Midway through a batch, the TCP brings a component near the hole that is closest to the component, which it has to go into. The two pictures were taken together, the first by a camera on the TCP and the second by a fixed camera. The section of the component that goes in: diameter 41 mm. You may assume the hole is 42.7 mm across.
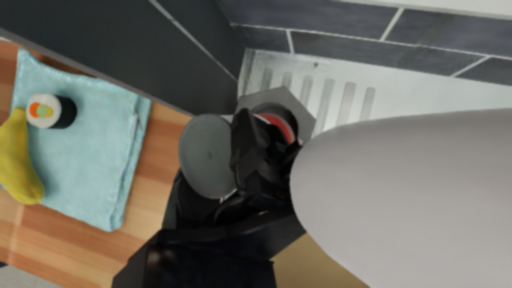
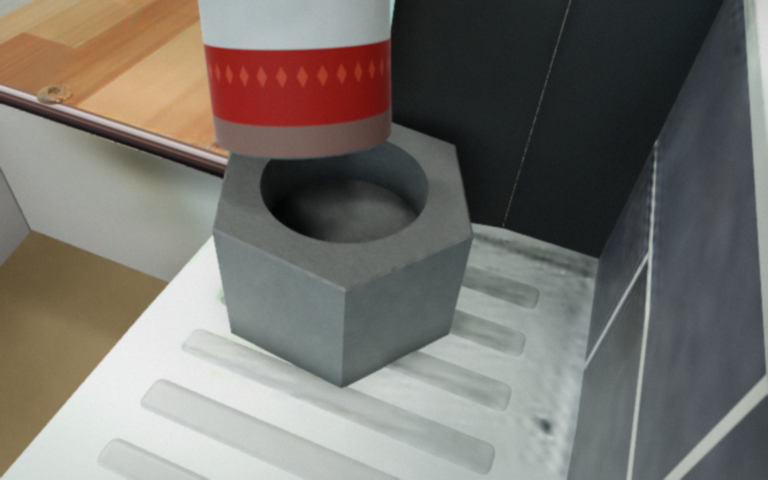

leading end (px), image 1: (268, 143)
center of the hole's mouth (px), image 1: (269, 130)
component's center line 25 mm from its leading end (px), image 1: (248, 147)
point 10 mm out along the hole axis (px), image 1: (267, 129)
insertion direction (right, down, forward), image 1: [0.21, 0.02, 0.98]
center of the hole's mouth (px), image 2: (345, 182)
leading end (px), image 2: (305, 135)
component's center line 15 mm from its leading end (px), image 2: (300, 70)
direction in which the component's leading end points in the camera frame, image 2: [0.01, 0.91, 0.41]
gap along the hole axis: 14.0 mm
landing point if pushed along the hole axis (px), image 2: (306, 181)
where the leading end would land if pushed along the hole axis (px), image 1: (271, 143)

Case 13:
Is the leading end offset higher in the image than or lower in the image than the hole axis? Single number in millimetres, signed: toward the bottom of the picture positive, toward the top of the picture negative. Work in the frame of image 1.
9.7

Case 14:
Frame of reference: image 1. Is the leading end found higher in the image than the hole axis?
no

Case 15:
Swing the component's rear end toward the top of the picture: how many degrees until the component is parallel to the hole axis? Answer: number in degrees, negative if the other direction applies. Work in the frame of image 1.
8

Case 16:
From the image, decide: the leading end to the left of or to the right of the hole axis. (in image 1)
right

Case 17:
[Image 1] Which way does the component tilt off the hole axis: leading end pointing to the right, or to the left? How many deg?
right, 21°

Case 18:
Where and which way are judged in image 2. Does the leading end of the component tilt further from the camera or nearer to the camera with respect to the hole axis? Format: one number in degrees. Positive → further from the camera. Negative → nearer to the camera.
-22

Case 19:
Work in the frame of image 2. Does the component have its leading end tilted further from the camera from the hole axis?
no
